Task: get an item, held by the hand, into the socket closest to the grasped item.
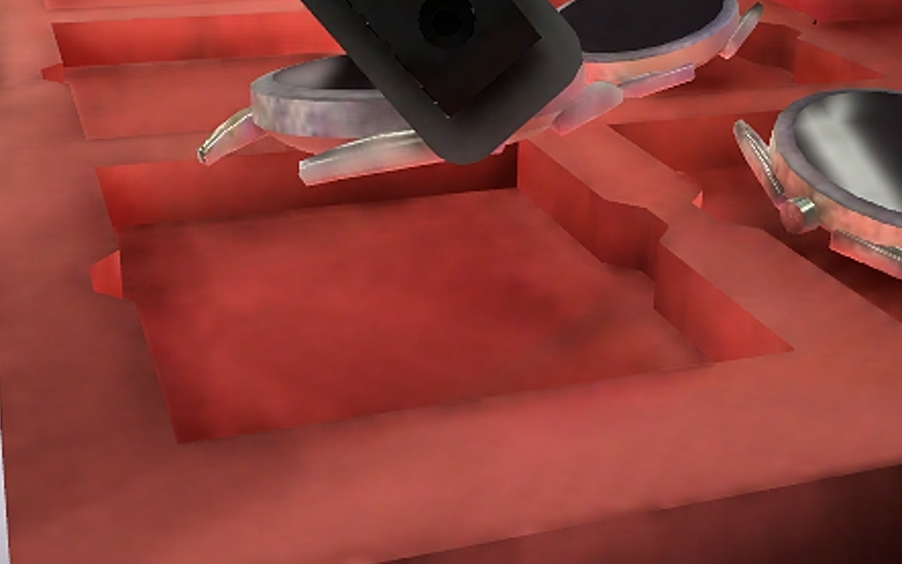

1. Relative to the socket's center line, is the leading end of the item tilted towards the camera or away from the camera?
Towards

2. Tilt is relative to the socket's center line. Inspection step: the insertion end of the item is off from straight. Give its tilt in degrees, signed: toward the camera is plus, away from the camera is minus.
6°

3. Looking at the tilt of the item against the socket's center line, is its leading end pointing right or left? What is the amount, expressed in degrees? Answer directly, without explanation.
Right, 5°

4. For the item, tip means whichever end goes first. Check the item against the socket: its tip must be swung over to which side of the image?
Left

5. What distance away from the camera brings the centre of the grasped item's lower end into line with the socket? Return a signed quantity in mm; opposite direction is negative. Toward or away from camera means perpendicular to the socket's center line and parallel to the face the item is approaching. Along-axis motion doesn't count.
-6.5

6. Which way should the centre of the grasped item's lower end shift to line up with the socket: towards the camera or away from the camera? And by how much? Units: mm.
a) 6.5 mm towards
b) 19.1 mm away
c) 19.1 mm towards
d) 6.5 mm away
a

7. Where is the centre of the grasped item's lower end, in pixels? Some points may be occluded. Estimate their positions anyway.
[423, 138]

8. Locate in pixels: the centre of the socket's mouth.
[394, 245]

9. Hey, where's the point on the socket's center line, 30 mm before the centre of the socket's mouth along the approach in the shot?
[394, 33]

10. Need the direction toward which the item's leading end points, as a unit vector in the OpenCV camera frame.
[0.07, 0.96, 0.25]

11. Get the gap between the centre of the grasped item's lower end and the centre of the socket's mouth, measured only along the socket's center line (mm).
13.5 mm

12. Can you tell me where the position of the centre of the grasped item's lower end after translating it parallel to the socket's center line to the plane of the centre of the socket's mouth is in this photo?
[422, 229]
